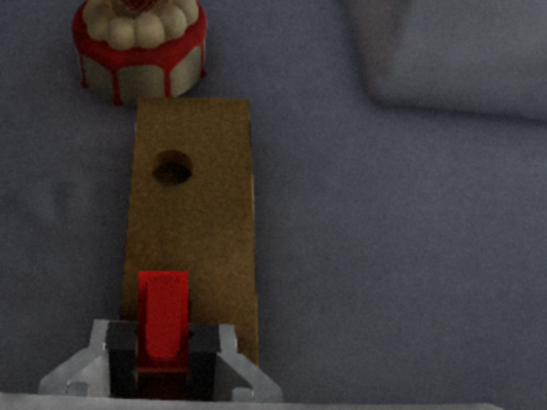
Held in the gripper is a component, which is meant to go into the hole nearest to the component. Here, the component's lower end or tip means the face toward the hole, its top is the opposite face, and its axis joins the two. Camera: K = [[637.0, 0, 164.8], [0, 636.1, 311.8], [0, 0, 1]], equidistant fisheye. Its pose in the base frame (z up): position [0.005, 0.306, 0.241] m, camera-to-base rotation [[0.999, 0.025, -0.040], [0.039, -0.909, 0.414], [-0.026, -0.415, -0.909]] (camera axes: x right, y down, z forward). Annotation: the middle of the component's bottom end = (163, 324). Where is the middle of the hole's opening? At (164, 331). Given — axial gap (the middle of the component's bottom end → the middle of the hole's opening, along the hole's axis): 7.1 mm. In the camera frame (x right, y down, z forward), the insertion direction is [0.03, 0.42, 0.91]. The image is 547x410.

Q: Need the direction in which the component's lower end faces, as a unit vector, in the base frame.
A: [-0.02, 0.22, -0.98]
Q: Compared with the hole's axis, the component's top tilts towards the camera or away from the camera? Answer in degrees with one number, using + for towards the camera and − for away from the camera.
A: +12.8
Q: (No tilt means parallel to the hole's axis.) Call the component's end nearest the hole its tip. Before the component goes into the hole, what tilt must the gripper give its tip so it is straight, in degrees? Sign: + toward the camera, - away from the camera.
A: +12.8°
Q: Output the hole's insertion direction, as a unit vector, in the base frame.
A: [0.00, 0.00, -1.00]
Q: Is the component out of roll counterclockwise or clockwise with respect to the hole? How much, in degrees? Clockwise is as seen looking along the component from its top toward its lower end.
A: 1.9 deg counterclockwise
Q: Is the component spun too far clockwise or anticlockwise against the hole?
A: anticlockwise
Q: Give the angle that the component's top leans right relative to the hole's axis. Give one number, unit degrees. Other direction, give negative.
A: 0.0
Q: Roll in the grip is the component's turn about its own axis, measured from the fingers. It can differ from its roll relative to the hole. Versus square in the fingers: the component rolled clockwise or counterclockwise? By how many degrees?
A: 1.9 deg counterclockwise
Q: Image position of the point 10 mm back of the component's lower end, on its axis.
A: (163, 318)
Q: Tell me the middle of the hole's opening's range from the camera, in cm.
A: 21.7 cm
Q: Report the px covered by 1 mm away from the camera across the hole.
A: 2.7
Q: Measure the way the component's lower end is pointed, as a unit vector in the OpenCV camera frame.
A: [0.01, 0.20, 0.98]
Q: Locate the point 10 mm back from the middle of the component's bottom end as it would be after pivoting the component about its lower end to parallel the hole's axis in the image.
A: (162, 312)
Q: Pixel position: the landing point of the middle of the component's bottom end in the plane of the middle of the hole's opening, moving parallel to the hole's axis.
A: (164, 332)
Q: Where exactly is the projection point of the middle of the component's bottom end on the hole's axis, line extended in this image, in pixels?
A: (163, 323)
